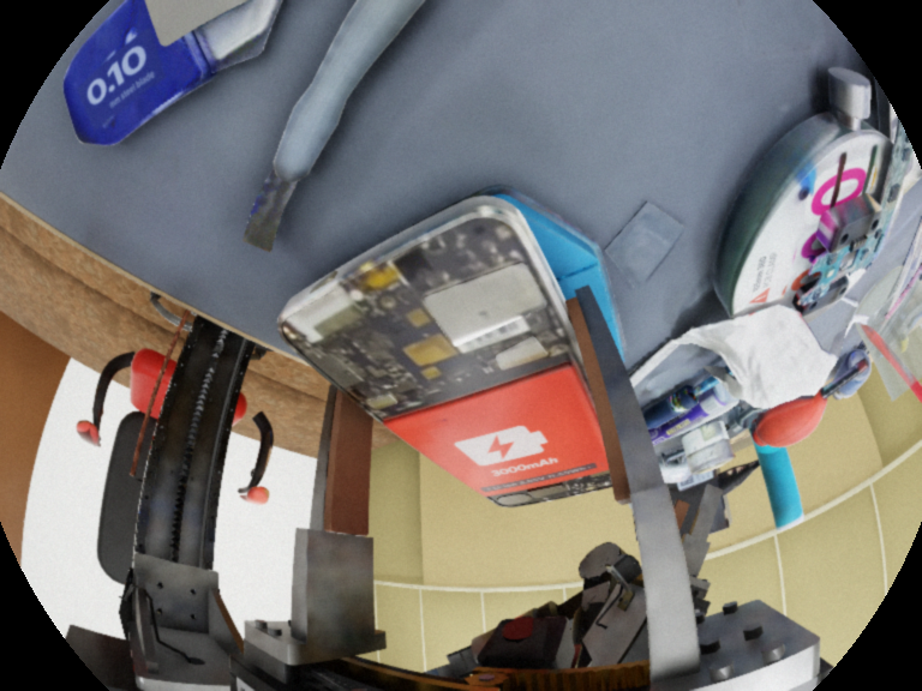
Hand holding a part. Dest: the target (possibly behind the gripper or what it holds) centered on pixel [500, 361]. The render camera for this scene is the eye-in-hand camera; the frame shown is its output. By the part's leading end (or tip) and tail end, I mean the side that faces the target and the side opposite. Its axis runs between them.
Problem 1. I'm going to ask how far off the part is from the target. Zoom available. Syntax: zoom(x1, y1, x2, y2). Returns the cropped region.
zoom(190, 20, 750, 580)
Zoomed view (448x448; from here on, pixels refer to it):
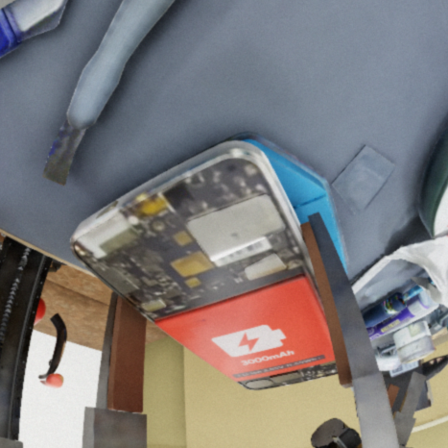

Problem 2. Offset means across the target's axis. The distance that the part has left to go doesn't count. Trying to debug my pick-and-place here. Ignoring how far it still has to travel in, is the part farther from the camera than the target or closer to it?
Farther

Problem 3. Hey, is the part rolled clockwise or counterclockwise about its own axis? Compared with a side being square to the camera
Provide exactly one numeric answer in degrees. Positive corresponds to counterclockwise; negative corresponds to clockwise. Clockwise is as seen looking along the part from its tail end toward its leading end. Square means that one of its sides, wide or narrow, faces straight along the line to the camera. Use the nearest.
23

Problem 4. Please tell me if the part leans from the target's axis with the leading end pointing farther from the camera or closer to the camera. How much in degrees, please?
11 degrees farther

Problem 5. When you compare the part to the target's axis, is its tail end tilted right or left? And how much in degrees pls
5 degrees left

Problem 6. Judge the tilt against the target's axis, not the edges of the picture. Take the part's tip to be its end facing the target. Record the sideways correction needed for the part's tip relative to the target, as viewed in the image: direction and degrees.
Left, 5°
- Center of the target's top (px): (248, 273)
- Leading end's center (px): (253, 316)
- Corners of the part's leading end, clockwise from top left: (70, 230), (255, 119), (353, 357), (250, 381)
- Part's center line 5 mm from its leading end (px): (253, 326)
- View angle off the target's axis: 59 degrees
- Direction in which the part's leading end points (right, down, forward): [0.06, -0.71, 0.71]
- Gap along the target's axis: 20.2 mm
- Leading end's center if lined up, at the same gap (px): (254, 312)
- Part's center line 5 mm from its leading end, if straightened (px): (254, 327)
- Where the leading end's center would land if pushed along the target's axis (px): (248, 278)
